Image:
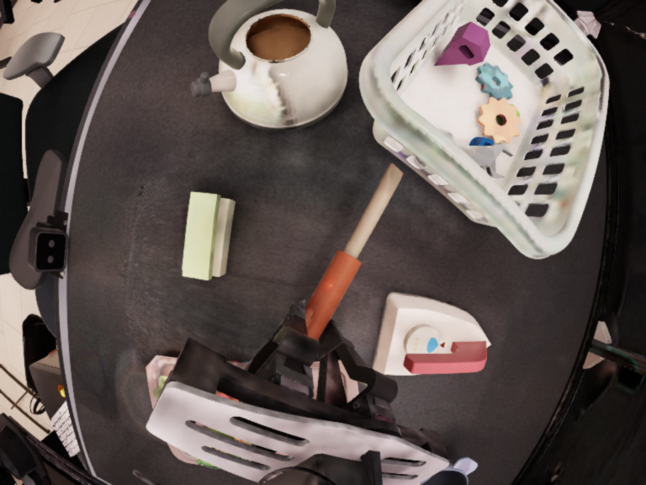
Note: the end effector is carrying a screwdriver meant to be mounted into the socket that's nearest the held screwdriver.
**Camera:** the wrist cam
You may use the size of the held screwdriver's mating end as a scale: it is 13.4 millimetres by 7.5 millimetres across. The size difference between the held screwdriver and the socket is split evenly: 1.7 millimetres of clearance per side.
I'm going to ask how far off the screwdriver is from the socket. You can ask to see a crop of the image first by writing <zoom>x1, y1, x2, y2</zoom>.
<zoom>310, 0, 540, 230</zoom>
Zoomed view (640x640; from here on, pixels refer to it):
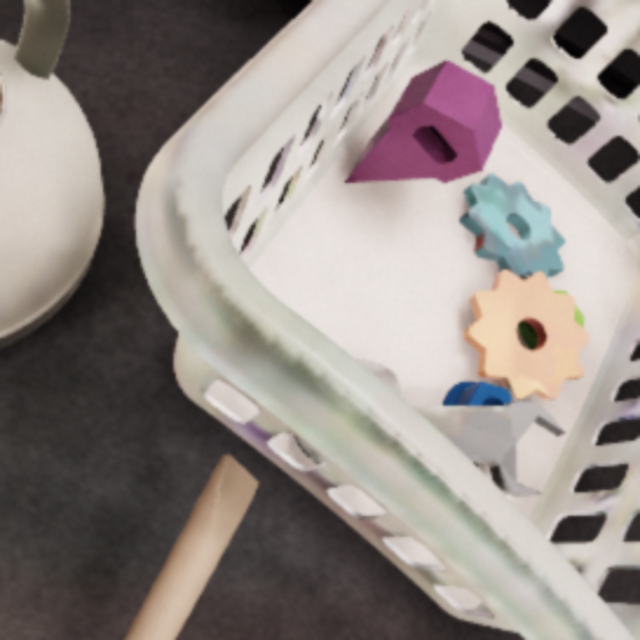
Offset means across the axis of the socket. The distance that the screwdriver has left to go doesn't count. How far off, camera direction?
3.7 mm too far from the camera.
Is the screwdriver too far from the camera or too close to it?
Too far from the camera, by 3.7 mm.
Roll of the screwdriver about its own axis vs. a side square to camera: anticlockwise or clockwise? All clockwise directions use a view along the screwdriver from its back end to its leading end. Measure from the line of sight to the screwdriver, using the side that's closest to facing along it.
clockwise
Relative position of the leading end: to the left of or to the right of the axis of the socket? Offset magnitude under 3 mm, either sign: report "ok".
left
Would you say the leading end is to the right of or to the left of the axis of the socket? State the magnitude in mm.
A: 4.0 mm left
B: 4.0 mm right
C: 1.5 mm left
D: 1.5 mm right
A
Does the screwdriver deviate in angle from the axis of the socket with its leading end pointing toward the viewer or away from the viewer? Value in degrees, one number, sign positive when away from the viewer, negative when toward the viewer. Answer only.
+5
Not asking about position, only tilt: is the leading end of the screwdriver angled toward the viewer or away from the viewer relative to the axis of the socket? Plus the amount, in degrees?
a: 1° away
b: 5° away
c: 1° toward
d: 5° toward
b
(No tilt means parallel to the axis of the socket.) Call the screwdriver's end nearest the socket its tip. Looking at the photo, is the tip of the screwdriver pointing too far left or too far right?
It's pointing too far left.
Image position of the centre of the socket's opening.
(434,144)
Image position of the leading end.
(242,468)
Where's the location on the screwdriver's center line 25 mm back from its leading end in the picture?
(202,541)
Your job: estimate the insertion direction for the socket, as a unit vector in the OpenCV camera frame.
[0.52, -0.85, 0.00]
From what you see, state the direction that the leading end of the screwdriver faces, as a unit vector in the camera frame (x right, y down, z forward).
[0.49, -0.87, 0.08]
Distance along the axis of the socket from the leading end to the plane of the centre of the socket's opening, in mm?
148.6 mm
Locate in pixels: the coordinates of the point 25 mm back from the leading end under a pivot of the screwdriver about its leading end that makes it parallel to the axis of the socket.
(198,542)
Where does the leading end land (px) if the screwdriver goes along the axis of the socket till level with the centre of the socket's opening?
(421,145)
